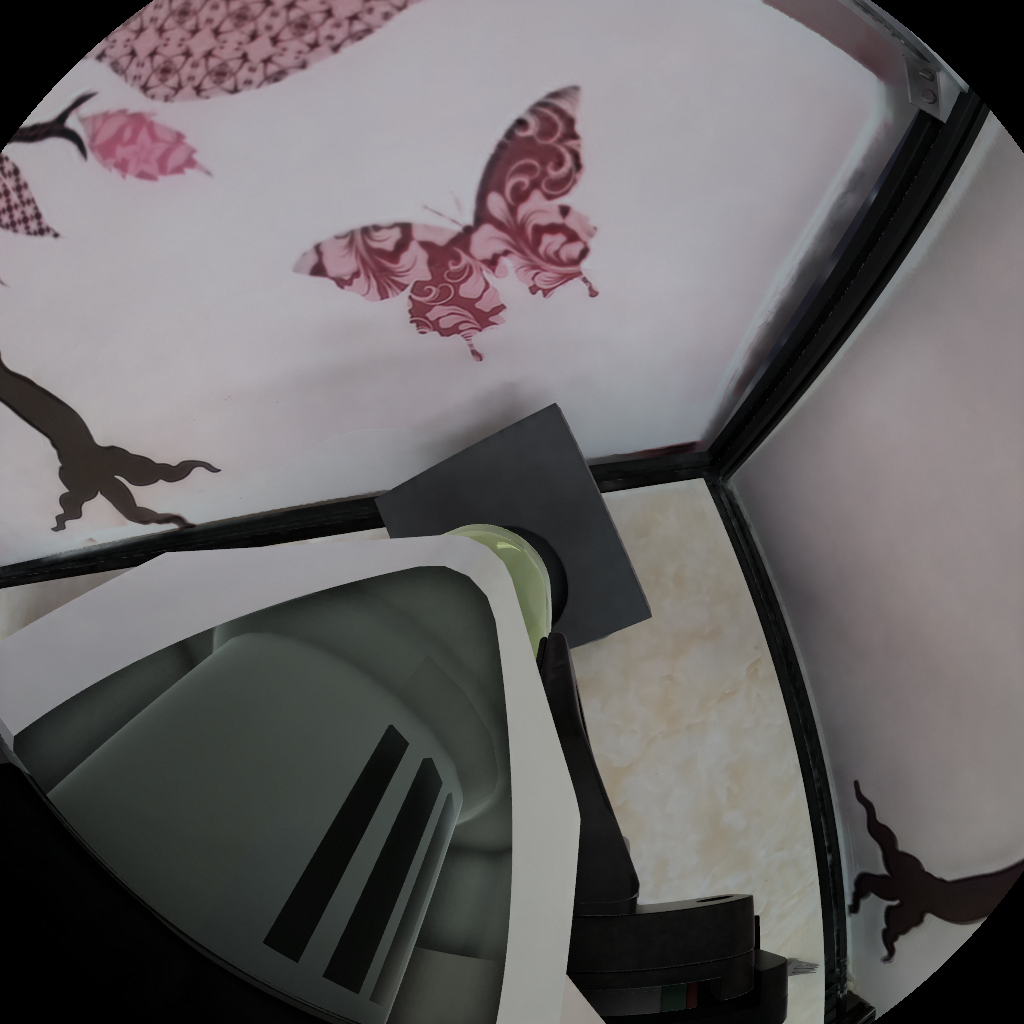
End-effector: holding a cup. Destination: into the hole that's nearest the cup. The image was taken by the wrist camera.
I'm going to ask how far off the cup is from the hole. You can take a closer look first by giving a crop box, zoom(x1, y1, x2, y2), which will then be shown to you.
zoom(360, 420, 600, 660)
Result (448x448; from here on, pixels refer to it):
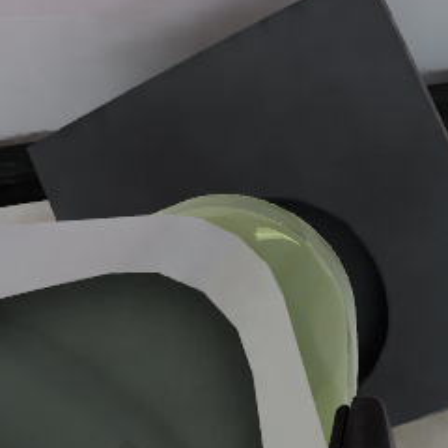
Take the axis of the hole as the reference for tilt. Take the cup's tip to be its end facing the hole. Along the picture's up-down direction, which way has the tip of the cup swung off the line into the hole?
Upward
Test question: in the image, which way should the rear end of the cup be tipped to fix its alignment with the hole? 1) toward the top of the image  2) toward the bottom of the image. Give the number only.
1
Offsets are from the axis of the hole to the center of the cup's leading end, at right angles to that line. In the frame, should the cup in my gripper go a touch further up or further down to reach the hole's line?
down
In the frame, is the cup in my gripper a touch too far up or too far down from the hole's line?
up
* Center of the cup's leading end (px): (237, 306)
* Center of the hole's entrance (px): (274, 310)
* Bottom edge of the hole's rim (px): (274, 418)
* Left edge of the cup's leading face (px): (127, 299)
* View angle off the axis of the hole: 20.7 deg
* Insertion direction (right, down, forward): [0.25, -0.07, 0.97]
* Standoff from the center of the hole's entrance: 27.0 mm
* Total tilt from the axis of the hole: 11.9 deg
